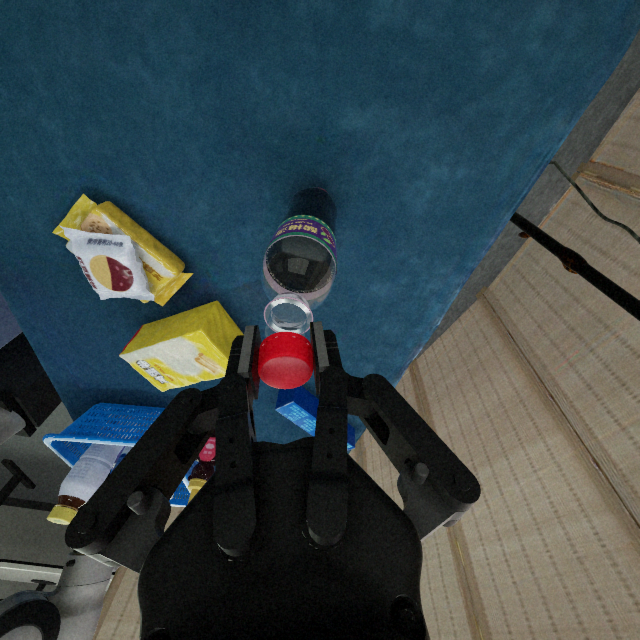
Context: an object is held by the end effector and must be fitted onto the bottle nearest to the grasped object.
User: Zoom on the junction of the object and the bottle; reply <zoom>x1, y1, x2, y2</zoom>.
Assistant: <zoom>240, 300, 340, 400</zoom>
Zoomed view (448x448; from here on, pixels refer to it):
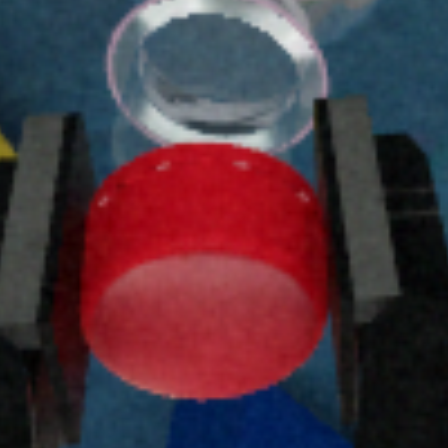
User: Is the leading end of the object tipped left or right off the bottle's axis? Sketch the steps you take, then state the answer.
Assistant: Leading end at (206, 228)
10 mm back along its center line: (205, 286)
If it were straight, that would be at (194, 286)
The difference has a component of 10.7 px right
At about 8.09 px/mm, that's 10.7 / 8.09 = 1.3 mm
Its back end leans asin(1.3 / 10) = 7° that way, so its leading end points left
So: Left
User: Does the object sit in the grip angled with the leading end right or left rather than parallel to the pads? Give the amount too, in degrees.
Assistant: Right, 1°
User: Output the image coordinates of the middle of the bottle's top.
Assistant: (199, 154)
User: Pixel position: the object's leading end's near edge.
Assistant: (225, 141)
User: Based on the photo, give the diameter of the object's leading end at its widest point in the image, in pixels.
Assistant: 237 px
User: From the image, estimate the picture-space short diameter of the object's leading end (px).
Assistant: 166 px
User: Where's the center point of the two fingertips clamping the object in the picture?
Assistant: (204, 188)
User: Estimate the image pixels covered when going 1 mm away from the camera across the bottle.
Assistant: 5.3
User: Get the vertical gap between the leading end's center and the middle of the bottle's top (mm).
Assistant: 14.0 mm
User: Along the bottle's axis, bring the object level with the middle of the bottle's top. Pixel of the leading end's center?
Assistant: (221, 156)
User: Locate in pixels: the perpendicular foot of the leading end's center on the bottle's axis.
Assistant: (183, 226)
